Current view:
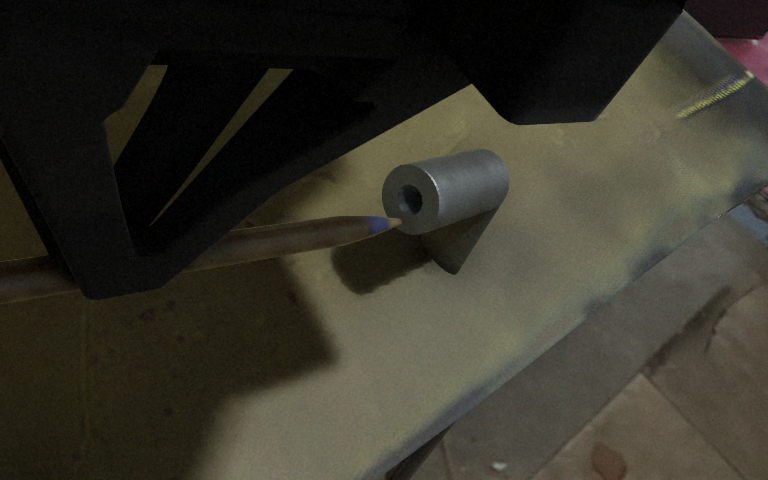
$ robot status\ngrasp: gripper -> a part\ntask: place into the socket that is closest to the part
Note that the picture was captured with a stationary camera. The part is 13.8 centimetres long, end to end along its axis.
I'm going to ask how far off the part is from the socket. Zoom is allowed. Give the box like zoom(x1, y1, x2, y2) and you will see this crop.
zoom(300, 140, 450, 290)
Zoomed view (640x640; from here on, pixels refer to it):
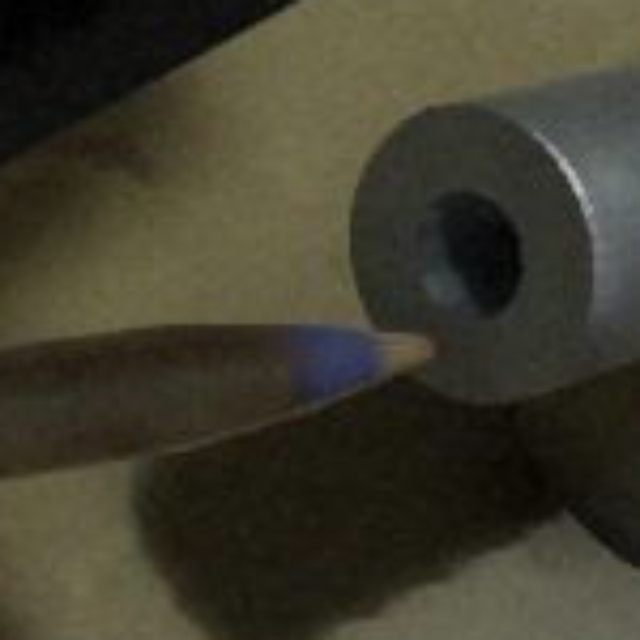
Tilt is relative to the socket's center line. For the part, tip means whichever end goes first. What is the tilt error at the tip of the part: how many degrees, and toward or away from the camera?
8° toward the camera
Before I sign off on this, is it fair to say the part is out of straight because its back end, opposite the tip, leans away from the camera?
Yes
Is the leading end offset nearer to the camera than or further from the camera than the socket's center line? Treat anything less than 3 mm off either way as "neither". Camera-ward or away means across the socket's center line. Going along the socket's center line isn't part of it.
neither
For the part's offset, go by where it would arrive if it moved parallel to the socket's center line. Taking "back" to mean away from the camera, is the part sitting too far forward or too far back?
too far back
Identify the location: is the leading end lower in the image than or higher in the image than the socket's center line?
Lower
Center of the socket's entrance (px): [467, 256]
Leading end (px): [424, 348]
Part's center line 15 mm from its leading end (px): [231, 378]
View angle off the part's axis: 47°
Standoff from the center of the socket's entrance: 4.2 mm
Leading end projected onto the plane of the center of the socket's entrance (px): [465, 335]
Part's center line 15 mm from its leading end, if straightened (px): [262, 399]
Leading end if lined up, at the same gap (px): [426, 267]
